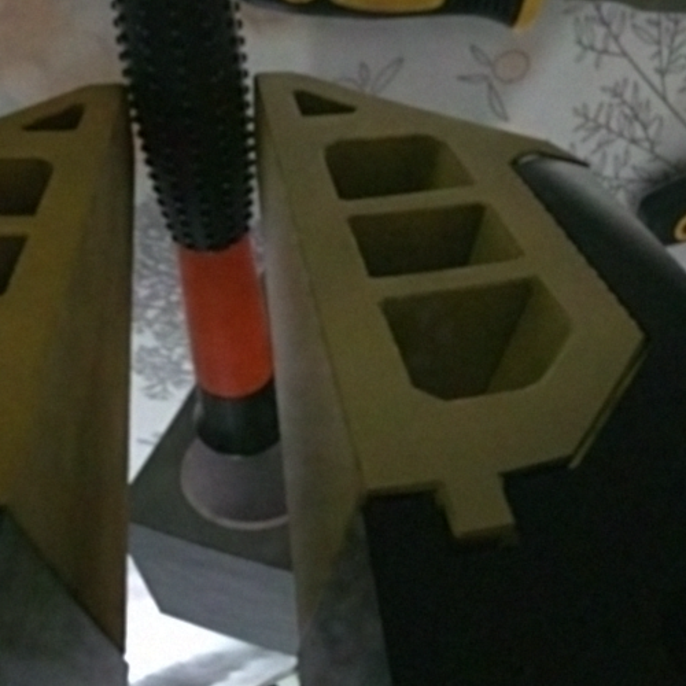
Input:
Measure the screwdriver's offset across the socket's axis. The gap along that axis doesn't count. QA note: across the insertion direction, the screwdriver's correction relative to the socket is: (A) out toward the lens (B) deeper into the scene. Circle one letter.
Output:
A
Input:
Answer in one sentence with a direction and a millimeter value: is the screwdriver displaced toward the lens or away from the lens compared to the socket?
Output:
It is displaced 8.5 mm away from the lens.
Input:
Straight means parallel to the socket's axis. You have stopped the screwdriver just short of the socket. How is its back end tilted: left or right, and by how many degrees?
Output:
Right, 2°
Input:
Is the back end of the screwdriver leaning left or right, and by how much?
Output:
Right, 2°
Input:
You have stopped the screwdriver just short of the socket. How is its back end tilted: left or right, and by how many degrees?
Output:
Right, 2°
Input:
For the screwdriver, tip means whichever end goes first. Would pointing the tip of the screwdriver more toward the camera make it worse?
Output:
No
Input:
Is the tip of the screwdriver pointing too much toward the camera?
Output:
No
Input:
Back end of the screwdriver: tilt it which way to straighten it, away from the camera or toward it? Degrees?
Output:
Away from the camera, 4°
